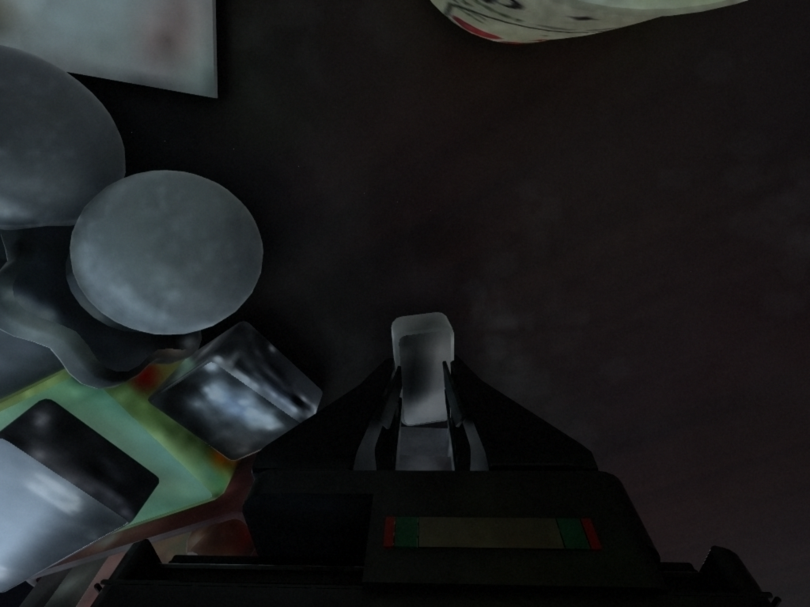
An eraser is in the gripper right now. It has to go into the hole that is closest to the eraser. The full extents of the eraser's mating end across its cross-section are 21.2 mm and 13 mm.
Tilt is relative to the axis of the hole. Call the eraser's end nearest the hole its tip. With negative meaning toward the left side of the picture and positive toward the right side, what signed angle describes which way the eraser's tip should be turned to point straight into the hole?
-4°
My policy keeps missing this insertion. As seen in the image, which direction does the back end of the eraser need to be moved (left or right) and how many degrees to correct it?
Right, 4 degrees
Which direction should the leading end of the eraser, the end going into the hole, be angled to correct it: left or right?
left
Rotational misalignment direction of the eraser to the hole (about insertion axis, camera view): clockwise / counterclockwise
counterclockwise
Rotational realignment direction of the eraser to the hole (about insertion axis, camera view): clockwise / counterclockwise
clockwise
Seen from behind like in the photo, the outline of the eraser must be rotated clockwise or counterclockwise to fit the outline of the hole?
clockwise
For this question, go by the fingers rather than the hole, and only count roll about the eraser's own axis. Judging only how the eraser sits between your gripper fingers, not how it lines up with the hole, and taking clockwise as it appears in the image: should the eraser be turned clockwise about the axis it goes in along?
Yes
